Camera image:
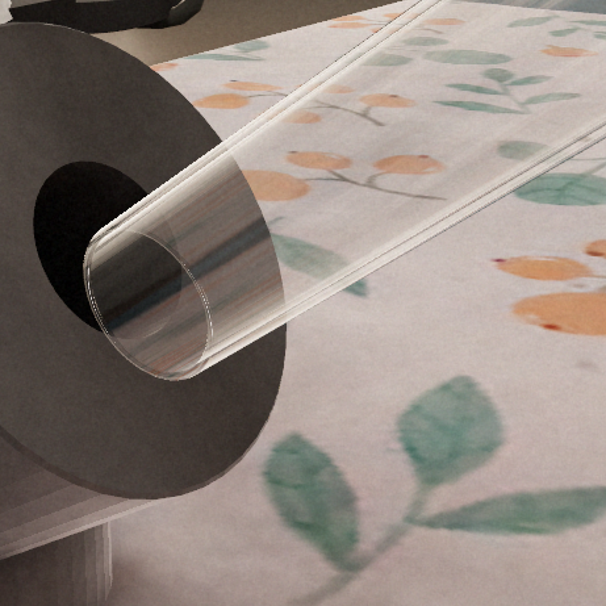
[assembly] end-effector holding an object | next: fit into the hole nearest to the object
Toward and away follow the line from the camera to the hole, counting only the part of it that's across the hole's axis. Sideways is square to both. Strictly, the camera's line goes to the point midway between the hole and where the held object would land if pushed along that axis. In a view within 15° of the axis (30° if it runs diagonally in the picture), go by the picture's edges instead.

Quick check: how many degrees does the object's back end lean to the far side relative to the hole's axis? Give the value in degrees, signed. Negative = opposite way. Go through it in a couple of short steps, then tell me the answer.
If it were straight, the object would be seen about 47° from end-on
It's seen about 52° from end-on
Its back end leans 52 - 47 = 5° to the far side, so its leading end points to the near side
So: +5

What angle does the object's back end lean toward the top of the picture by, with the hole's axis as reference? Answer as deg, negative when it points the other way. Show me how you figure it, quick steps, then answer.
Leading end at (148, 301)
50 mm back along its center line: (512, 66)
If it were straight, that would be at (514, 113)
The difference has a component of 41.3 px toward the top of the picture
At about 11.18 px/mm, that's 41.3 / 11.18 = 3.7 mm
Its back end leans asin(3.7 / 50) = 4° that way, so its leading end points toward the bottom of the picture
So: +4
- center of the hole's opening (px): (110, 248)
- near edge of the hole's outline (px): (48, 280)
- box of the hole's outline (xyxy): [33, 161, 181, 338]
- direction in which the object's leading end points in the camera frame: [-0.66, 0.43, 0.62]
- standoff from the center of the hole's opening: 1.6 mm
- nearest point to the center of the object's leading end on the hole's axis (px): (119, 243)
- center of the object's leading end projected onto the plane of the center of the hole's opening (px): (139, 306)
